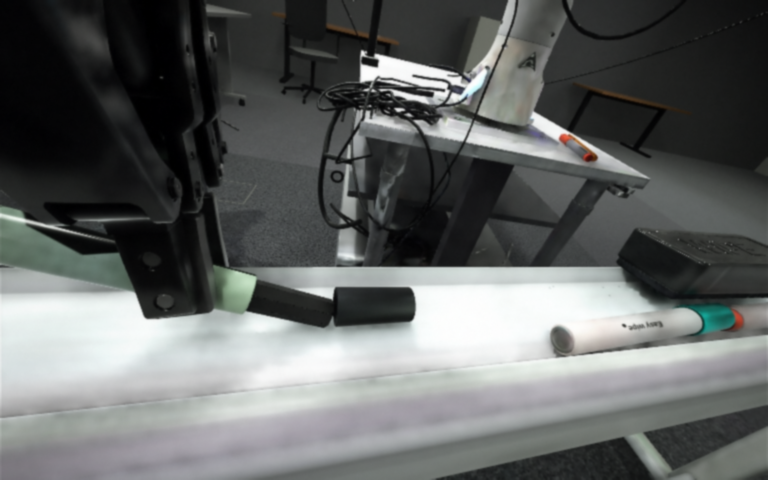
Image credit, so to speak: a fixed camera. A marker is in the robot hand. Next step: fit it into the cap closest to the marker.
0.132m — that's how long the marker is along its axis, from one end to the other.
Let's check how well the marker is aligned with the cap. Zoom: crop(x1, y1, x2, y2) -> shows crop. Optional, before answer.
crop(210, 230, 360, 380)
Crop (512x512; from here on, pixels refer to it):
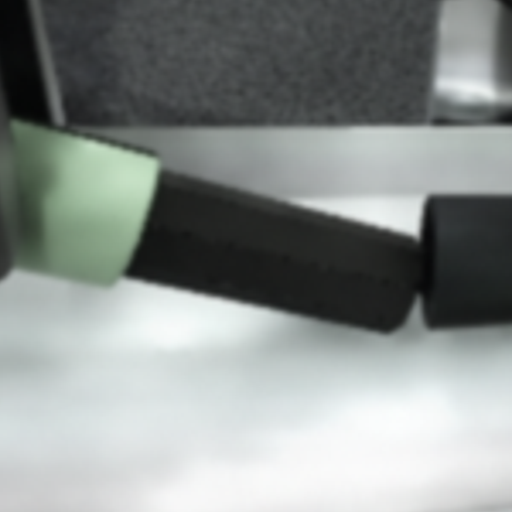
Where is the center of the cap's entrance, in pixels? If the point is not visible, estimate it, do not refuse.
(426, 261)
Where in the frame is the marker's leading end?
(402, 285)
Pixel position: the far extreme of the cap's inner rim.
(420, 262)
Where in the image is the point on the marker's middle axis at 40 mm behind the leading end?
(107, 213)
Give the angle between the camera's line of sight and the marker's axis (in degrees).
69°
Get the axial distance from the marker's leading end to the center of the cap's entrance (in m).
0.0033 m
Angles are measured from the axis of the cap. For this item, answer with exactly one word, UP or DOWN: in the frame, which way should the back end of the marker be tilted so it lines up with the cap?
DOWN
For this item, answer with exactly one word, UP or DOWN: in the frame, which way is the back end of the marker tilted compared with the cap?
UP
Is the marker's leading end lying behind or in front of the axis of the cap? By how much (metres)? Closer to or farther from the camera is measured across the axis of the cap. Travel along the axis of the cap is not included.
Unclear from this view: somewhere between 0.0070 m in front and 0.0090 m behind. A closer look or another angle would help.
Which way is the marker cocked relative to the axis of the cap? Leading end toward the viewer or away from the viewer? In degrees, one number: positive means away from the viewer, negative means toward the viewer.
16
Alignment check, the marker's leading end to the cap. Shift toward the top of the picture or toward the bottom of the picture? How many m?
up, 0.0031 m
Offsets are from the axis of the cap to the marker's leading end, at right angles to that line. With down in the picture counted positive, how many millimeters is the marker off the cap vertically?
3.1 mm
